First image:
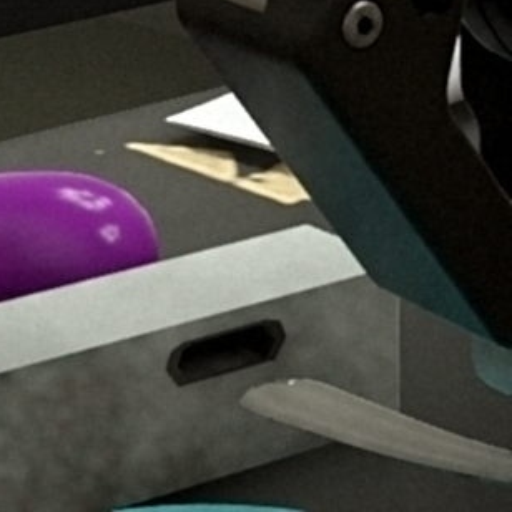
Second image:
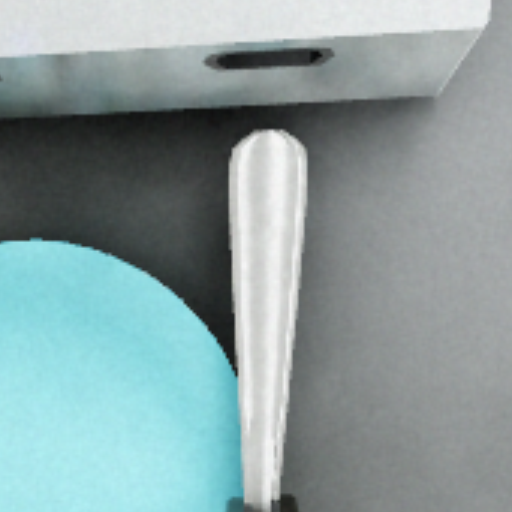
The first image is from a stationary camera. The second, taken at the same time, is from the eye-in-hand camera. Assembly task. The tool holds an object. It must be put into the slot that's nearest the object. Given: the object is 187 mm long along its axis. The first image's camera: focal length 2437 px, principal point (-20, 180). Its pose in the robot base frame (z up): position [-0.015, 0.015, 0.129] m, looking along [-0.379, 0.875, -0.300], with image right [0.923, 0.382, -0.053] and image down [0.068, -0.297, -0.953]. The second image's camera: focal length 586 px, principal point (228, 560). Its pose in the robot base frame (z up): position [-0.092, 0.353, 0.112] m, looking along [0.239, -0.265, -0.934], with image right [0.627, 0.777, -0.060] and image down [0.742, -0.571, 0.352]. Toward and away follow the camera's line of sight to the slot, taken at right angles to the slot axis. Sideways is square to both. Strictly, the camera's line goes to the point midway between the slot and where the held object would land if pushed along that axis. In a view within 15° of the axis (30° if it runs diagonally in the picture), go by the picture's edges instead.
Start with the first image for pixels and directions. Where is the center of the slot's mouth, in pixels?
(226, 351)

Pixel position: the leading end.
(265, 388)

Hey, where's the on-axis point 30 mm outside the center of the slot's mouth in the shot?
(336, 406)

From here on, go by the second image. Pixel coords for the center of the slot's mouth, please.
(268, 59)

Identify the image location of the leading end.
(268, 132)

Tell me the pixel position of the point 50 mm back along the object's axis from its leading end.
(264, 391)

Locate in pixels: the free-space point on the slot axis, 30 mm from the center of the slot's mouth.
(268, 238)

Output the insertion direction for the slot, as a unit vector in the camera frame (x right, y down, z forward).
[-0.02, -0.94, -0.35]

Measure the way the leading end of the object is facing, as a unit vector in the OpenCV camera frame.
[0.00, -0.96, -0.27]

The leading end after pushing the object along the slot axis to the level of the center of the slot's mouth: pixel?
(268, 66)

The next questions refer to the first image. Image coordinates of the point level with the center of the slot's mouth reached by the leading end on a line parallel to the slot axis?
(227, 369)

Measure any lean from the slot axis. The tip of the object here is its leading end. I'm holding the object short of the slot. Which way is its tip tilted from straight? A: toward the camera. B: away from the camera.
B

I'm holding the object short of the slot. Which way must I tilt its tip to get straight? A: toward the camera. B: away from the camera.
A

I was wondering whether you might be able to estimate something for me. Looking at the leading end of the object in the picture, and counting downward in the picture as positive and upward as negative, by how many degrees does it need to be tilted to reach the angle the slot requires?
-4°

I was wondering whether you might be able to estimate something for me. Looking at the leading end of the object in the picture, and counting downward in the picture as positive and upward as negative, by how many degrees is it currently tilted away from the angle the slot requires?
+4°

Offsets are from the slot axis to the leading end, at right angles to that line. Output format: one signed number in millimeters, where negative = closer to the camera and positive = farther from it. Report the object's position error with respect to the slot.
1.9
